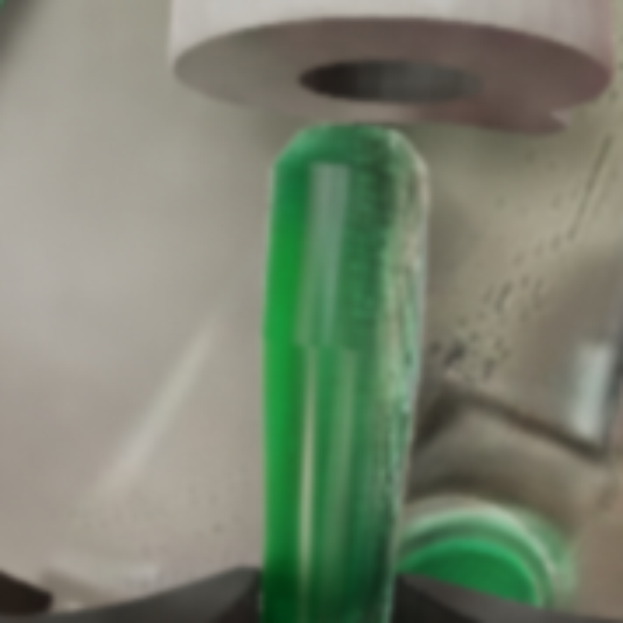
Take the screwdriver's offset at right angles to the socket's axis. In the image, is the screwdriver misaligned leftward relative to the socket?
Yes
